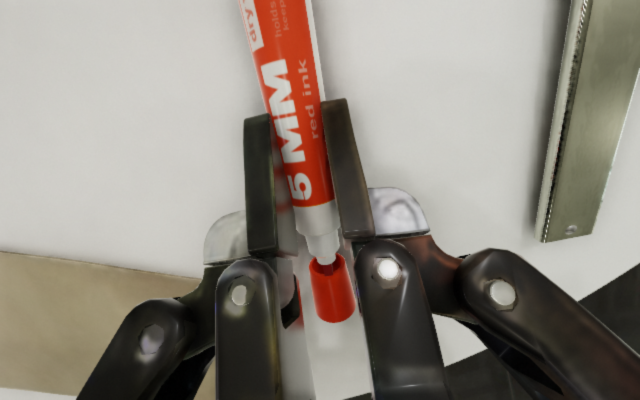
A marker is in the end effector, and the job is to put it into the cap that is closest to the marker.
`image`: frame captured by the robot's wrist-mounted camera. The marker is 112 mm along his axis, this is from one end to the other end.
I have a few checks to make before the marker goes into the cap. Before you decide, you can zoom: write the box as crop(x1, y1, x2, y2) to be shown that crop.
crop(280, 220, 400, 340)
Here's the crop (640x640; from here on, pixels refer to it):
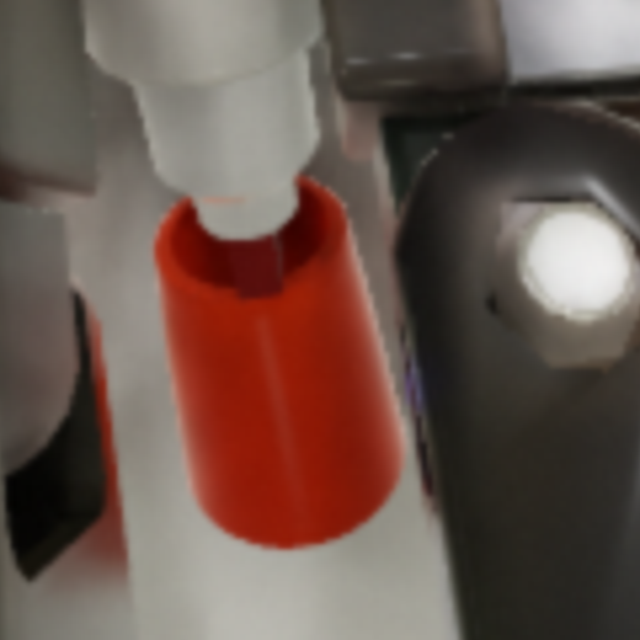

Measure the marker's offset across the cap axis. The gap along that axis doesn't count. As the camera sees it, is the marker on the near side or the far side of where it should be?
the near side

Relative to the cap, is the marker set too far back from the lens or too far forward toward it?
Too far forward toward the lens, 6.4 mm.

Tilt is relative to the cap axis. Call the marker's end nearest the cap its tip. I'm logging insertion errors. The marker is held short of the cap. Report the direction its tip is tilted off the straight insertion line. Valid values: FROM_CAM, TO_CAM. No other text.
TO_CAM

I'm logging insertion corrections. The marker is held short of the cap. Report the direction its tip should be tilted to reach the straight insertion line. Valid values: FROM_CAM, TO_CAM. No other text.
FROM_CAM
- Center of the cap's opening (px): (249, 230)
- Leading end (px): (261, 283)
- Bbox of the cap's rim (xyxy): [170, 179, 328, 287]
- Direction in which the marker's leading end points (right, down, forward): [0.18, 0.92, 0.36]

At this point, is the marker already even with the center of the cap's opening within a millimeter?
Yes
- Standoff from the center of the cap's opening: 0.4 mm
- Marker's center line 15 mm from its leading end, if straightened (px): (224, 107)
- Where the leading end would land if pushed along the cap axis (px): (262, 287)
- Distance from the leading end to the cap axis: 6.4 mm
